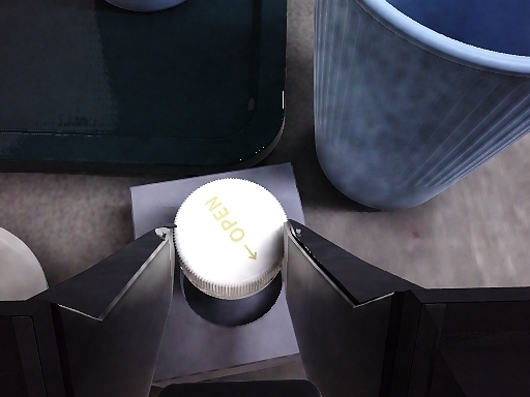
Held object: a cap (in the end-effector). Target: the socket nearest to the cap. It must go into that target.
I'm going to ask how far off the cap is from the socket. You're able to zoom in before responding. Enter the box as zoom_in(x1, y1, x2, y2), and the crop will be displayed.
zoom_in(120, 160, 320, 360)
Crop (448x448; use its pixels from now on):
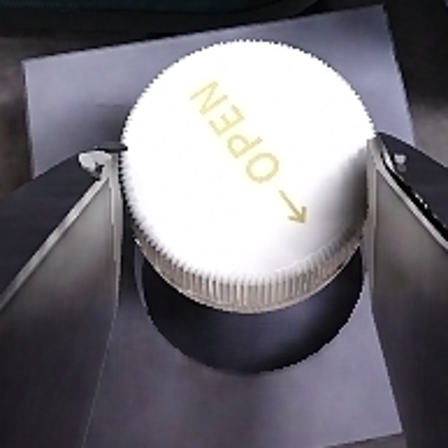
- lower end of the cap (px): (250, 194)
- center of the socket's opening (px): (251, 254)
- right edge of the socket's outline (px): (367, 255)
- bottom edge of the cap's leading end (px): (247, 313)
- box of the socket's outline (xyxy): [134, 145, 366, 372]
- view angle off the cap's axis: 17 deg
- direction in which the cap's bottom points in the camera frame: [-0.05, 0.38, 0.92]
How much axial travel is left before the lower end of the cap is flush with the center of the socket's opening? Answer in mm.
Hard to tell when looking along the axis: probably 0 to 16 mm. A look from the side would help.
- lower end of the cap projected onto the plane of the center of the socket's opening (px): (253, 224)
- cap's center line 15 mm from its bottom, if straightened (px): (246, 156)
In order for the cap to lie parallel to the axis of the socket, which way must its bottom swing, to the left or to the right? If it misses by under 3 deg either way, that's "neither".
neither
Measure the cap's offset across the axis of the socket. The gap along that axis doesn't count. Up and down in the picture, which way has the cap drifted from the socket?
Up
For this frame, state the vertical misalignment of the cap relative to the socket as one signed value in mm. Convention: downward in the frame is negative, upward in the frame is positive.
+4.3 mm
